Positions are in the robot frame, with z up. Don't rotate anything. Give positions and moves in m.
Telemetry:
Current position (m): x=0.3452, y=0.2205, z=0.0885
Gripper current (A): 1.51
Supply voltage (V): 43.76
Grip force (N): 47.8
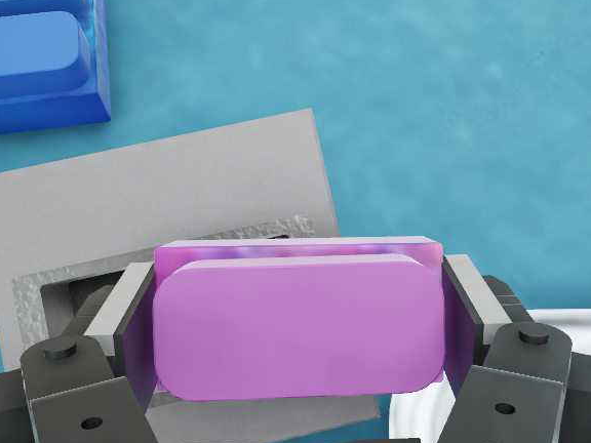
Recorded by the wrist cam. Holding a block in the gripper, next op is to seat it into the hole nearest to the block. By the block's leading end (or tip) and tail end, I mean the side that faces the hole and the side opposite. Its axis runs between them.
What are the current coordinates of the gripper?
x=0.3452, y=0.2205, z=0.0885

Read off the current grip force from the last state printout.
47.8 N
